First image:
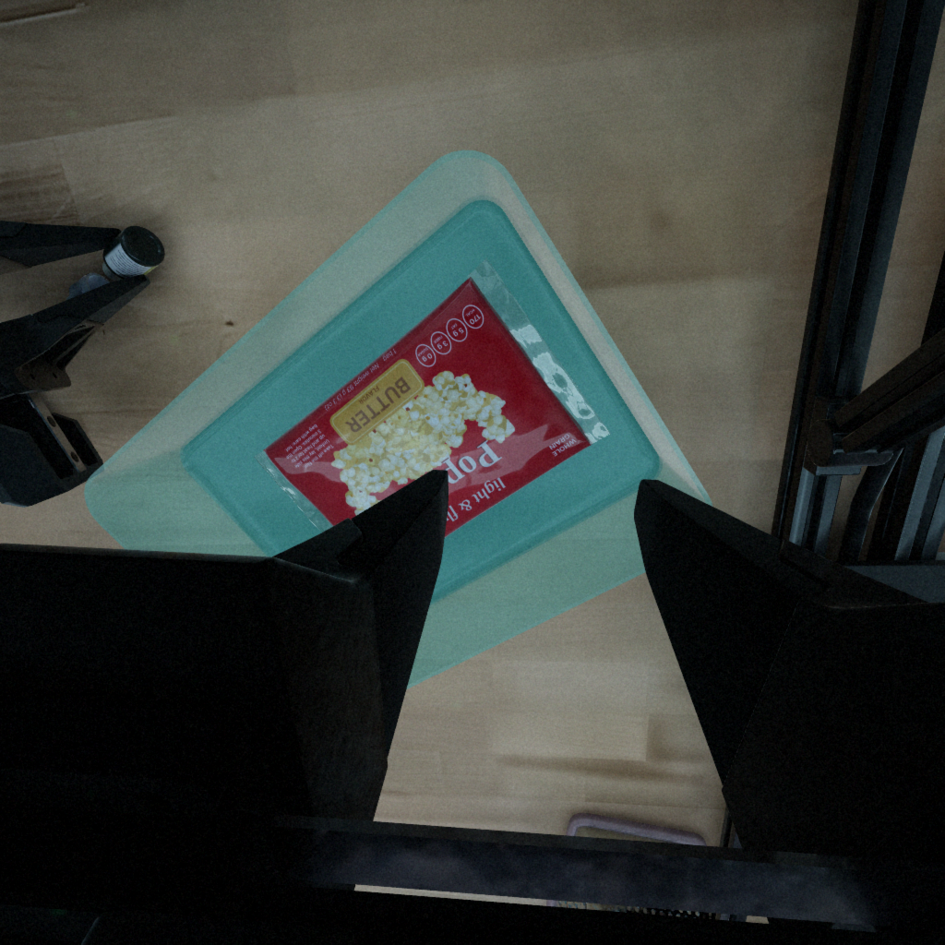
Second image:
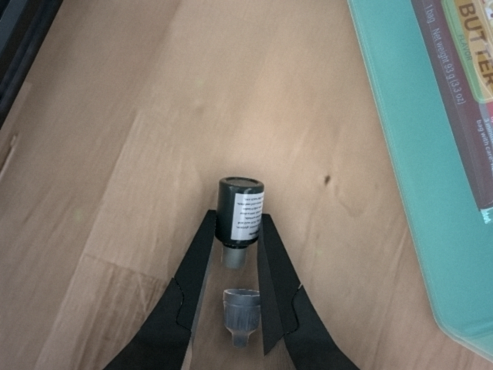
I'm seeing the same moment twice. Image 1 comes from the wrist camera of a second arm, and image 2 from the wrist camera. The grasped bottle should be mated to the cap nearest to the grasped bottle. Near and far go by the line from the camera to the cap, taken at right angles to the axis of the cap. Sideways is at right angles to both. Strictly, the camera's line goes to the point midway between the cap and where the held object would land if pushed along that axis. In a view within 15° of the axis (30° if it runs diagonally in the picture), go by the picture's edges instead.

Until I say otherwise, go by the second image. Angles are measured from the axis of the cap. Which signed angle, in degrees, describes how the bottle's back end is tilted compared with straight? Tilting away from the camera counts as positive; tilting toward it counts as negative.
-22°

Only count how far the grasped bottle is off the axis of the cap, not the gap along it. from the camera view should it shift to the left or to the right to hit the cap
to the right

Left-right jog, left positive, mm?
-5.4 mm

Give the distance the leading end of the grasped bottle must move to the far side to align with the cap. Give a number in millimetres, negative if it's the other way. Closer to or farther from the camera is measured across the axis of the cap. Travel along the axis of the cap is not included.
0.0
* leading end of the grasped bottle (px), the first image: x=114, y=270
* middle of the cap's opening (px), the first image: x=101, y=289
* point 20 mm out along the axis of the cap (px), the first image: x=131, y=275
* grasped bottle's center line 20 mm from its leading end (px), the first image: x=130, y=257
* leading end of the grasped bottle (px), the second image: x=233, y=262
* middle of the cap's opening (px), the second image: x=243, y=292
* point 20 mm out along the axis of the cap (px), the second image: x=247, y=244
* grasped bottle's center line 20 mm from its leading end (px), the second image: x=238, y=218
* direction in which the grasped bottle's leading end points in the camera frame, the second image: [-0.10, 0.96, 0.24]
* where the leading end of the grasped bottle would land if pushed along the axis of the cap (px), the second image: x=231, y=291
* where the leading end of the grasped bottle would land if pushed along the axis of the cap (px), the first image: x=96, y=278
